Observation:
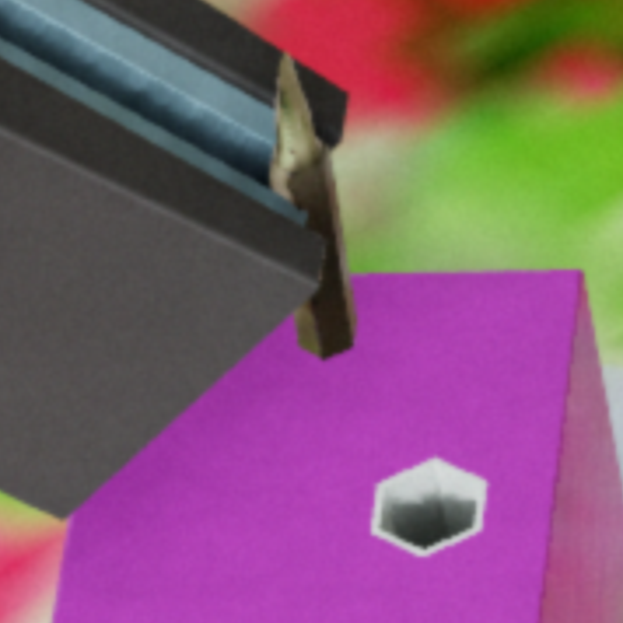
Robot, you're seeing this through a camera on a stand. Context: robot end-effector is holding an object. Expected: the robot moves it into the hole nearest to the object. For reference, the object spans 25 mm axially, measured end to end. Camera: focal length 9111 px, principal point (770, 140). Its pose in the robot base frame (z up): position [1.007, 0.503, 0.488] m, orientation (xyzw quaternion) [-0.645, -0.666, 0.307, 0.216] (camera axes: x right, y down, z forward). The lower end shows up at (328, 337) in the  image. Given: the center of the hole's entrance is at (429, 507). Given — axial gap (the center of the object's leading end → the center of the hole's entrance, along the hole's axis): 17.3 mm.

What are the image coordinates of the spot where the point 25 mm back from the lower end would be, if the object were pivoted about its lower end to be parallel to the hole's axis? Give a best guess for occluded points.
(271, 71)
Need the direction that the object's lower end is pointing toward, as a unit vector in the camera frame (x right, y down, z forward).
[0.08, 0.70, 0.71]
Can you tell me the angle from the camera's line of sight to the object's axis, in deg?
43.7°
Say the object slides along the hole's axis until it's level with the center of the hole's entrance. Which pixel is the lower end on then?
(366, 512)
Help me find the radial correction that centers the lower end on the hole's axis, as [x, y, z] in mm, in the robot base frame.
[-0.3, 4.2, 0.0]
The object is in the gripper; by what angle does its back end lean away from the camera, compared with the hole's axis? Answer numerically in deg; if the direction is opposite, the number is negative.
0.3
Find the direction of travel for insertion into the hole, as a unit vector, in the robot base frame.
[0.00, 0.00, -1.00]
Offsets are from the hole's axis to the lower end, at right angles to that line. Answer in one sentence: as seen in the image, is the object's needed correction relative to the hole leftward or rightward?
Its needed correction is rightward.
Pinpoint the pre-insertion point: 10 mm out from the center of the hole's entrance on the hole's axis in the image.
(408, 406)
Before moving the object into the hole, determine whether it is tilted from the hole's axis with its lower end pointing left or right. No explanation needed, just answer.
Left
